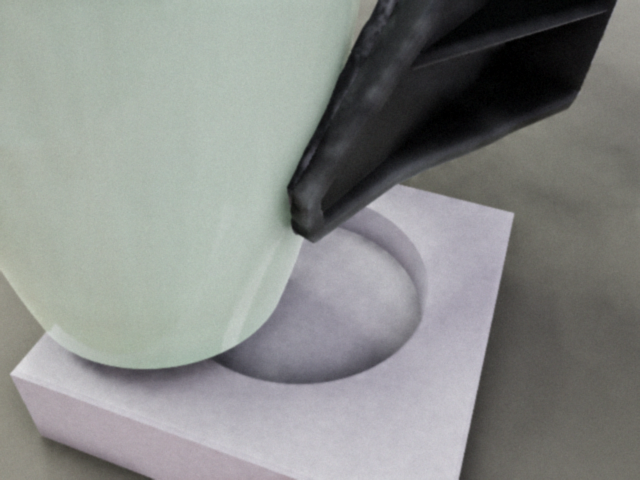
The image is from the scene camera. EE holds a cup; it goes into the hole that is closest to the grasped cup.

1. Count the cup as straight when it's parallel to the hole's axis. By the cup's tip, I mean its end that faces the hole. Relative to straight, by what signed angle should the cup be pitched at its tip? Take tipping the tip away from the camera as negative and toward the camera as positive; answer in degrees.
-4.0°
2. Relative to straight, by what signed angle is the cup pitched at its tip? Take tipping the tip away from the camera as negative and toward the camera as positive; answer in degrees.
+4.0°
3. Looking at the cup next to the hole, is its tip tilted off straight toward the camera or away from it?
Its tip is tilted off toward the camera.
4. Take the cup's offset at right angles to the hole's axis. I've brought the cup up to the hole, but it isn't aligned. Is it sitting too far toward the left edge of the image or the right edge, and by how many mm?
The left edge, 31 mm
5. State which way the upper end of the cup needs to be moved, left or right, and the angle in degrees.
Left, 2.8 degrees
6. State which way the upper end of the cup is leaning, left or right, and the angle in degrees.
Right, 2.8 degrees
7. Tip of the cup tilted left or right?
Left
